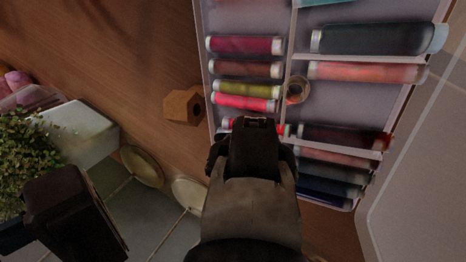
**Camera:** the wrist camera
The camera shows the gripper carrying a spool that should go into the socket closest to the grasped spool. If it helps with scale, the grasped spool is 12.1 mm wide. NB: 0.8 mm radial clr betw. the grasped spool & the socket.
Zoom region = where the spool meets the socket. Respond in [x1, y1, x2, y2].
[170, 70, 270, 170]
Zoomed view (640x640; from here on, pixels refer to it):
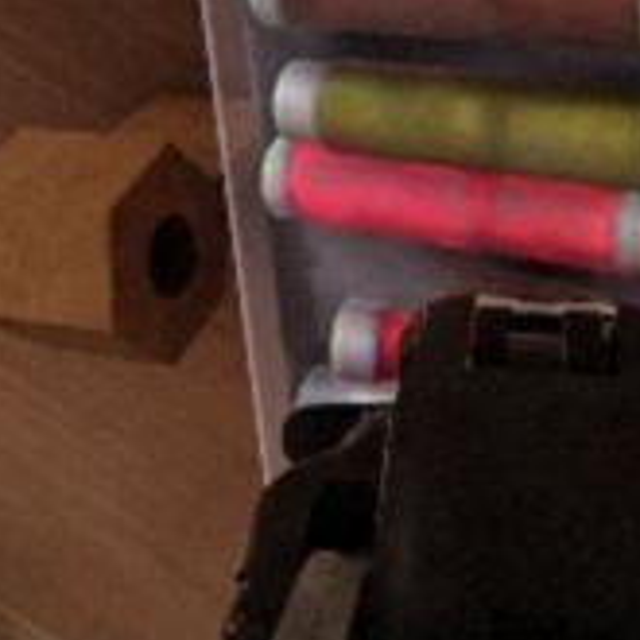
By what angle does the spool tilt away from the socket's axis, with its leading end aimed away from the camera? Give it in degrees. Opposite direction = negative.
-12
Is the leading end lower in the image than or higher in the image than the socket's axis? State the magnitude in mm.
Lower, 9.3 mm
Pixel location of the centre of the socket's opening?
[172, 256]
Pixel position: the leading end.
[342, 339]
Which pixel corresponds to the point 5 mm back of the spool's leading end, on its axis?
[375, 343]
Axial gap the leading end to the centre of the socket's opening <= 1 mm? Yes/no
No
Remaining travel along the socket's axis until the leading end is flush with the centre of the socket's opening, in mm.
31.8 mm
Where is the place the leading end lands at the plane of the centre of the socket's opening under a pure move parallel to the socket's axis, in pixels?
[165, 314]
